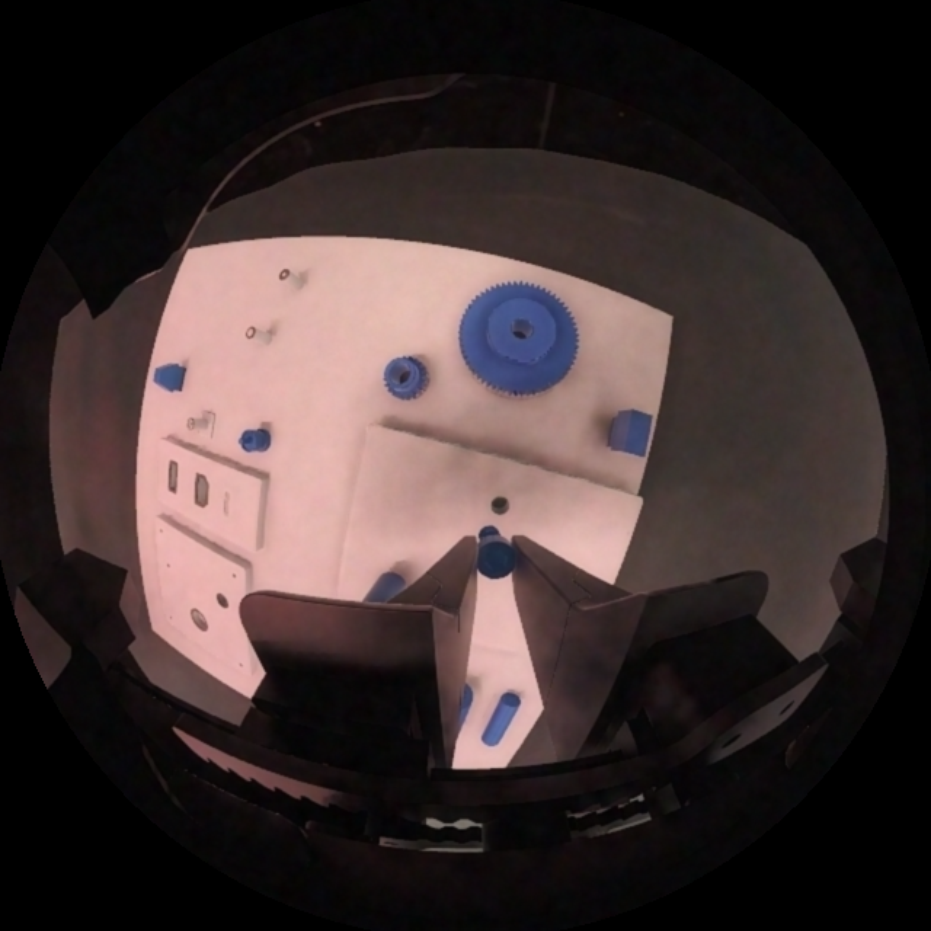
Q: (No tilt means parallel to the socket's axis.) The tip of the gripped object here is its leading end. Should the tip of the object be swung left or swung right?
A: It should be swung right.
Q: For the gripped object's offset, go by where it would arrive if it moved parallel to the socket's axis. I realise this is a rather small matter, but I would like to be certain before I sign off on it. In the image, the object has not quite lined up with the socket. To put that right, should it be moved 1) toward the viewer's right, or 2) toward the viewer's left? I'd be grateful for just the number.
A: 1
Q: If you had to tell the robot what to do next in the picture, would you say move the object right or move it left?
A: I'd say move it right.
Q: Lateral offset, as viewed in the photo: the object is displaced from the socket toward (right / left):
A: Left
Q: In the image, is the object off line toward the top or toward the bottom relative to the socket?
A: Toward the bottom
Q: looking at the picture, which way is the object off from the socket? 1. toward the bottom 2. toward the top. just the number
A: 1
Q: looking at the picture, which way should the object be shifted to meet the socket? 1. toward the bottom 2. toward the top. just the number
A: 2
